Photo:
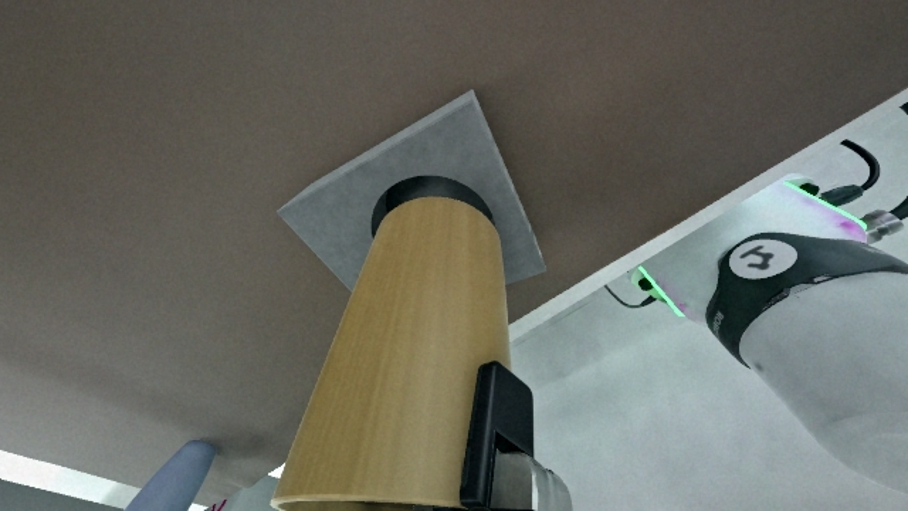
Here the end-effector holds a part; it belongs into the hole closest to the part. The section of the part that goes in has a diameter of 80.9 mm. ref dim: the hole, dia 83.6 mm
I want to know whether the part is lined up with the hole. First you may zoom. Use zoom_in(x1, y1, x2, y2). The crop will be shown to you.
zoom_in(140, 61, 590, 511)
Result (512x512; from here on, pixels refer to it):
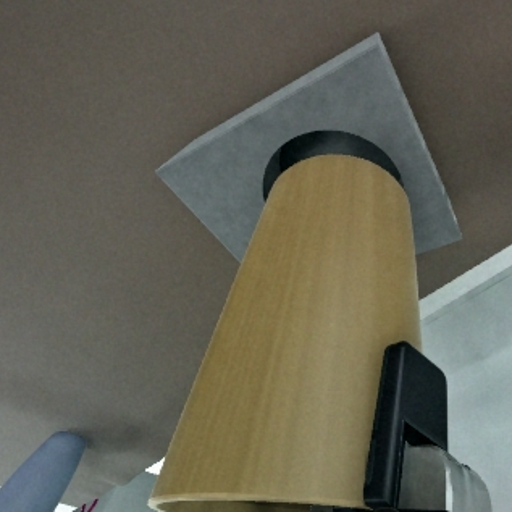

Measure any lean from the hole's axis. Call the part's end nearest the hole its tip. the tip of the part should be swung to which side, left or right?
right

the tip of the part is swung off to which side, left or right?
left

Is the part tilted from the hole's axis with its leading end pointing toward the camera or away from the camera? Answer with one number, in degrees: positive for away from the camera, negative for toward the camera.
-8

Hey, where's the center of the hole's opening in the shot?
(332, 200)

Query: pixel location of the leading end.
(339, 213)

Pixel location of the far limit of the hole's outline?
(322, 253)

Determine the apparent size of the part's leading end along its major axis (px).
137

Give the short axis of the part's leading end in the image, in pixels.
104

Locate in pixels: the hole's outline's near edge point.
(345, 131)

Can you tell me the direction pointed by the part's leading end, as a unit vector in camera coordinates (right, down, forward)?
[0.05, -0.68, 0.73]

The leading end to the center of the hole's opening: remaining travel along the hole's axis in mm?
6.6 mm

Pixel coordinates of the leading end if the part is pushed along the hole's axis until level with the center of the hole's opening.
(340, 207)

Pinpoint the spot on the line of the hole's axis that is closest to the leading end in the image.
(331, 206)

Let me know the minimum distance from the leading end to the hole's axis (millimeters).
6.5
